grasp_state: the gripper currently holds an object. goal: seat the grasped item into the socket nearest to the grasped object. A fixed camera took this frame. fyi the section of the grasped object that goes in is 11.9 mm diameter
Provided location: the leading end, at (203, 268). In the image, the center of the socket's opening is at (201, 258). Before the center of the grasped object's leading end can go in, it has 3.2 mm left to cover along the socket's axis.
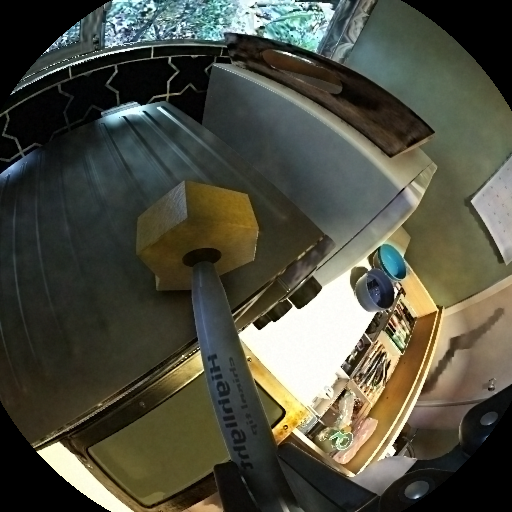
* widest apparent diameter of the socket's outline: 40 px
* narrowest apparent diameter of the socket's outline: 19 px
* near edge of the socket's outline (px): (200, 248)
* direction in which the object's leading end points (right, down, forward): [-0.30, -0.75, 0.59]
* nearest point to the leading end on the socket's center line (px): (203, 265)
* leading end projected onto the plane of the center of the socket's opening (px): (202, 261)
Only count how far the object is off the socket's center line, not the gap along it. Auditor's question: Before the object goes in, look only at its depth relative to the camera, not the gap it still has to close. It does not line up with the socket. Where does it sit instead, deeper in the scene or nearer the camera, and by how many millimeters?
Deeper in the scene, 2.4 mm
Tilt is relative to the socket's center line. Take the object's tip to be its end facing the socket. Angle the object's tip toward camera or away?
toward
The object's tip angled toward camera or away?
away
